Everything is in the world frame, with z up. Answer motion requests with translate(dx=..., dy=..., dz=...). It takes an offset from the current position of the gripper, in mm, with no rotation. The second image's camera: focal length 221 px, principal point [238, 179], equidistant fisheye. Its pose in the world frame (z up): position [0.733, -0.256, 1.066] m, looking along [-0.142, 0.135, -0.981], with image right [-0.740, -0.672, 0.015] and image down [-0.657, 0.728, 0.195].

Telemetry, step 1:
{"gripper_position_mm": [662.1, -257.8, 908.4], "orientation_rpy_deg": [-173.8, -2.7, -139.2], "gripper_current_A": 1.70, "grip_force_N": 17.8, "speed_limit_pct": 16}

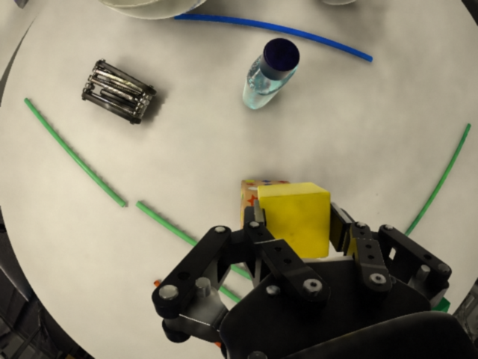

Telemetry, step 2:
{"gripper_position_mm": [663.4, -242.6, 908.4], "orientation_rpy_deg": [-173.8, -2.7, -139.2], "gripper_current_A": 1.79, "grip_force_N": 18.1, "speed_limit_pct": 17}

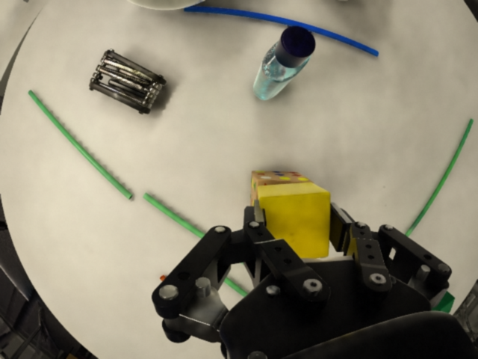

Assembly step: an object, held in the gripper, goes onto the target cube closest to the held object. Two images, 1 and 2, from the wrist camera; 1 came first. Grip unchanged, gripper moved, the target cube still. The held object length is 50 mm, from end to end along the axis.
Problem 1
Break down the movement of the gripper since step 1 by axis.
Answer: [1.3, 15.2, 0.0]

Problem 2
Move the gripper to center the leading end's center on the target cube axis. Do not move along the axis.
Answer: translate(dx=0.7, dy=1.1, dz=0.0)
